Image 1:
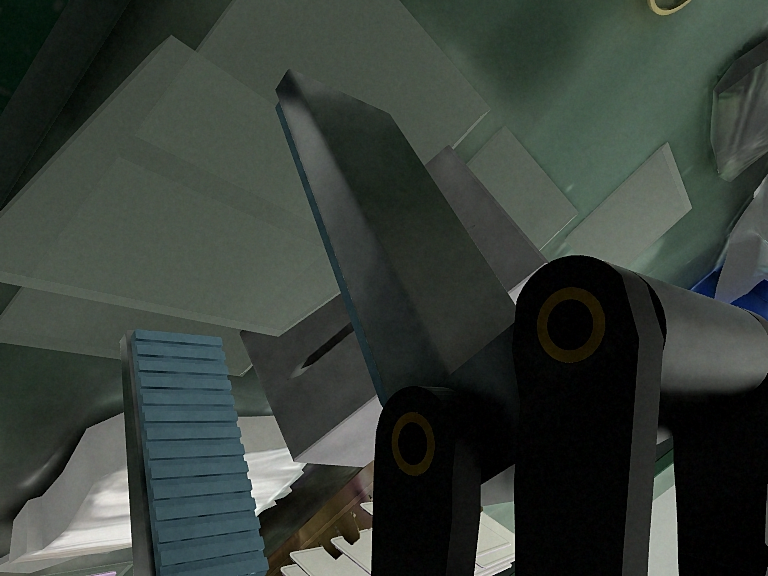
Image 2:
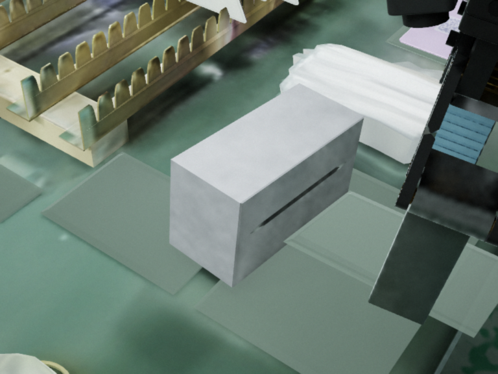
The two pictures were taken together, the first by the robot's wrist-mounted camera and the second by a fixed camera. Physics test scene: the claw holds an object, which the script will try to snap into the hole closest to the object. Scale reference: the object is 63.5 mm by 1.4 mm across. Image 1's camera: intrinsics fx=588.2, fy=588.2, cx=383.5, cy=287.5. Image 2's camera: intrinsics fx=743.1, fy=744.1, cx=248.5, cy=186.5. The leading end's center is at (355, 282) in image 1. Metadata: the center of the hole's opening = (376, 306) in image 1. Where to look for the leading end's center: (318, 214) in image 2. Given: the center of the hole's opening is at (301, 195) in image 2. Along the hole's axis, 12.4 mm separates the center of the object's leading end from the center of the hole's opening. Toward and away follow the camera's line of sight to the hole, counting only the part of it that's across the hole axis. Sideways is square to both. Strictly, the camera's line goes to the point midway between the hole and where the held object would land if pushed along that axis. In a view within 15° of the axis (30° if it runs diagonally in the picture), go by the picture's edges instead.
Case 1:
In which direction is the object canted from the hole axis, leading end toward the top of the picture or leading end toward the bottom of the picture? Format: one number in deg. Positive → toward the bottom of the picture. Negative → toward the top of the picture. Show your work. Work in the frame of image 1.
Leading end at (355, 282)
50 mm back along its center line: (230, 235)
If it were straight, that would be at (238, 215)
The difference has a component of 21.5 px toward the bottom of the picture
At about 4.51 px/mm, that's 21.5 / 4.51 = 4.8 mm
Its rear end leans asin(4.8 / 50) = 6° that way, so its leading end points toward the top of the picture
So: -6

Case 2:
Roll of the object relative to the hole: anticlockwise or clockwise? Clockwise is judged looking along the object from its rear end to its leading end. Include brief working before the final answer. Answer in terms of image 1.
Across its leading end, its midline runs from (280, 334) to (440, 222)
Matched to the hole, that would run from (285, 347) to (432, 211)
So it's rolled about 8° clockwise
So: clockwise

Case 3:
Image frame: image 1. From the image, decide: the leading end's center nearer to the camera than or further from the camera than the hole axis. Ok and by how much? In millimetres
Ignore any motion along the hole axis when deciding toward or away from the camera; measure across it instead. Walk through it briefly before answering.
Image 1: leading end at (355, 282), hole at (376, 306)
Image 2: leading end at (318, 214), hole at (301, 195)
Let g be the gap along the axis, d the offset away from image 1's camera, and s the offset downward in image 1
s ≈ -3.1 mm
In image 1 it looks 8.8 mm out along the axis: 0.56 g + 0.83 d + 0.01 s = 8.8
In image 2 it looks 11.8 mm out along the axis: 0.92 g + 0.38 d + 0.14 s = 11.8
Solving: g = 12.3 mm, d = 2.3 mm
So: 2.3 mm further
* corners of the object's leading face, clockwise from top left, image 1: (280, 333), (439, 221), (440, 224), (281, 336)
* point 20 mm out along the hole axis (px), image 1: (341, 287)
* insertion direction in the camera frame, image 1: [0.48, 0.29, 0.83]
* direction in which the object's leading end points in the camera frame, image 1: [0.52, 0.20, 0.83]
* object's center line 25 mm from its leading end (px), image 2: (364, 235)
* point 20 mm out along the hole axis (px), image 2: (334, 215)
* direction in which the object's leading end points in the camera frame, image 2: [-0.81, -0.38, 0.44]
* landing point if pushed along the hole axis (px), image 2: (298, 202)
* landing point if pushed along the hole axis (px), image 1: (376, 294)
